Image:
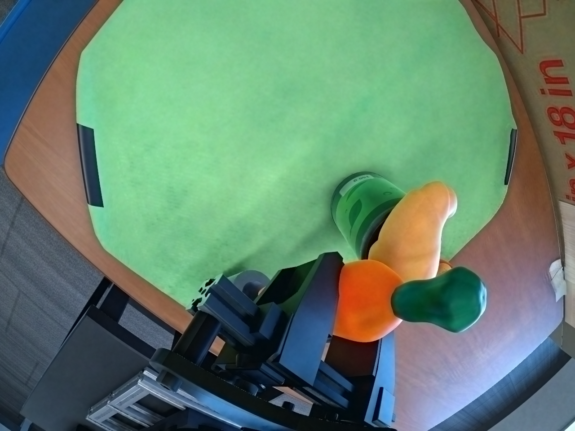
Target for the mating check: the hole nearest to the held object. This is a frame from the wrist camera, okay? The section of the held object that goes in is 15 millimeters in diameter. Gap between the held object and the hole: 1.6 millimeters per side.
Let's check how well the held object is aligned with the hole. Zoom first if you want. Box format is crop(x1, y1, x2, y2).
crop(200, 230, 300, 330)
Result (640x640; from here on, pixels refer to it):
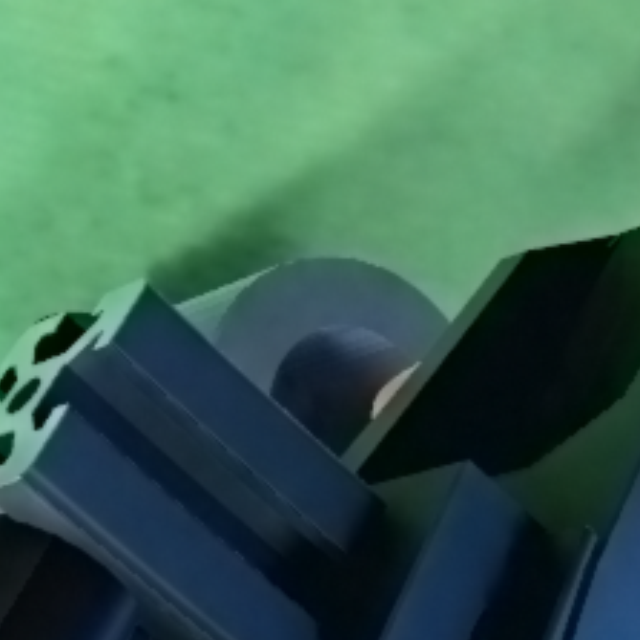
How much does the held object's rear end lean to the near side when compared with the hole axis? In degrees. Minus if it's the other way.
10
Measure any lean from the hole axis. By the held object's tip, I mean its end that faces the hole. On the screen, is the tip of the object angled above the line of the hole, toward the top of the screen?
Yes
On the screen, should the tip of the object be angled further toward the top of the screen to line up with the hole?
No
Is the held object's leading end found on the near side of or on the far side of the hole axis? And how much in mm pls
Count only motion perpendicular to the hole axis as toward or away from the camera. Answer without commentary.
Far side, 3 mm
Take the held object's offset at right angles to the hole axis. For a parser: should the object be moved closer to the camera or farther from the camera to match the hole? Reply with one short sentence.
It should be moved closer to the camera.
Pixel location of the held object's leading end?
(396, 414)
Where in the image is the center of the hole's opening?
(354, 423)
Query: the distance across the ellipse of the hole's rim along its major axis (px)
201 px
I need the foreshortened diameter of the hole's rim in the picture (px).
164 px
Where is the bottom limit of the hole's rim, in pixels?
(381, 521)
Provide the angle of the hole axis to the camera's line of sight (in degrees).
36°
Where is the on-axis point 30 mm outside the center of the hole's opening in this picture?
(573, 365)
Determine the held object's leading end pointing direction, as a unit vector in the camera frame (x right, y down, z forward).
[-0.54, 0.21, 0.82]
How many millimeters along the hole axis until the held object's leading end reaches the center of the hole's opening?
2 mm
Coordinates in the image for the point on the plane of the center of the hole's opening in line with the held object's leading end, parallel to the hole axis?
(384, 417)
